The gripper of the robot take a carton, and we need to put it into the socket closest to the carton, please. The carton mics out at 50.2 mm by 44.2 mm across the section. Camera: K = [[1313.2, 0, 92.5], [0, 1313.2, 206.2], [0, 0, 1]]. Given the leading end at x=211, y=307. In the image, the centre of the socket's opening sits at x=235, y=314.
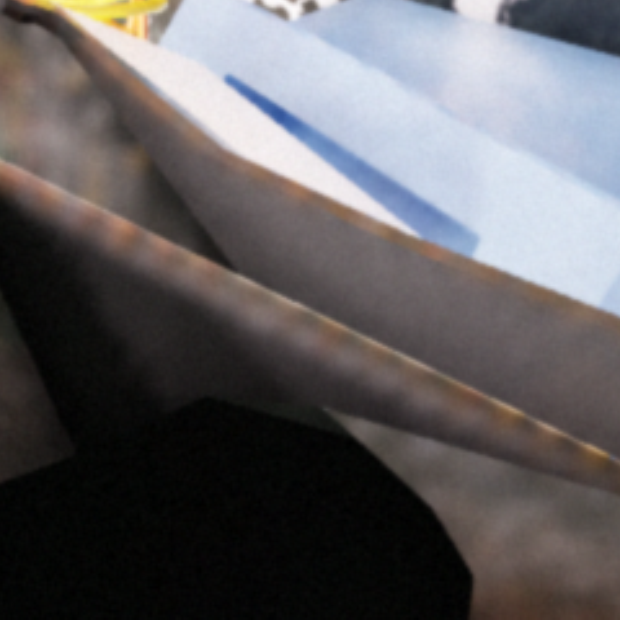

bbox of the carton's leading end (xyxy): [52, 64, 435, 602]
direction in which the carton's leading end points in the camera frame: [0.81, 0.26, 0.52]
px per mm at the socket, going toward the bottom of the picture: 8.5
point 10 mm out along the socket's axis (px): x=171, y=289
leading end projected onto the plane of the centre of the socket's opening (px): x=233, y=316

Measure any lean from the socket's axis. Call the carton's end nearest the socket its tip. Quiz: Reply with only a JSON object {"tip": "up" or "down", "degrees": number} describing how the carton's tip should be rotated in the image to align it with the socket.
{"tip": "down", "degrees": 4.0}

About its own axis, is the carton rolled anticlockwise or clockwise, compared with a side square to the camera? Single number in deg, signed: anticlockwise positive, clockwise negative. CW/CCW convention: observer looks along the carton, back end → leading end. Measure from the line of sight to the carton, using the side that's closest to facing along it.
-20.9

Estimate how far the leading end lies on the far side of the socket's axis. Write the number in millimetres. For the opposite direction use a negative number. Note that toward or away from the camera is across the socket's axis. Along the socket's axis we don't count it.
0

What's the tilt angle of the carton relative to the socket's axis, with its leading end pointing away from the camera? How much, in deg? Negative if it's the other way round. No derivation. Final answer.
-0.3

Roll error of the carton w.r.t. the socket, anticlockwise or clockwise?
clockwise

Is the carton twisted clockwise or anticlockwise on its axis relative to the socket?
clockwise
